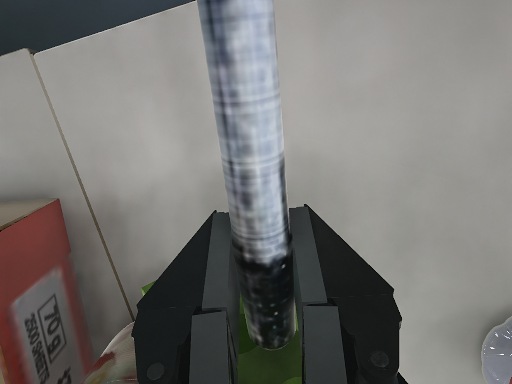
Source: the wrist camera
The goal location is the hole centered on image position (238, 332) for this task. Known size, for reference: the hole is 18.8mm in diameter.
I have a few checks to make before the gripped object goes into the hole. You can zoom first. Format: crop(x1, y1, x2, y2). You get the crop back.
crop(170, 154, 400, 384)
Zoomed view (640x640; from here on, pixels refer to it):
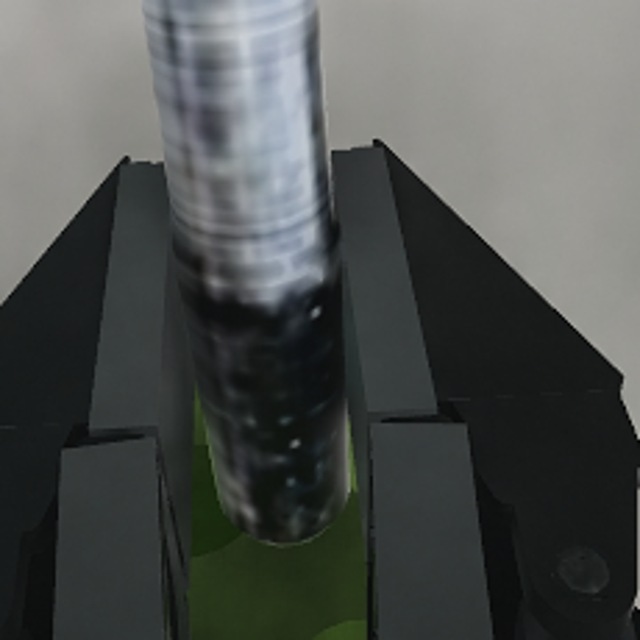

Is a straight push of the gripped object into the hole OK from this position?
Not yet. Move the gripped object 12.2 mm left and 6.0 mm farther from the camera. Then guide it straight in.
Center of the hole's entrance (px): (190, 497)
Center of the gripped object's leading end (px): (285, 504)
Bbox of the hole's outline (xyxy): [121, 444, 260, 557]
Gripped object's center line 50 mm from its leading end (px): (248, 166)
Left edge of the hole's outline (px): (120, 510)
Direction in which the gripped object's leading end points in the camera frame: [0.10, 0.89, 0.44]
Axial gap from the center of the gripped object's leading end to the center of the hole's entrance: 2.5 mm
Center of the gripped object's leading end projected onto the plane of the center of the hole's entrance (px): (287, 517)
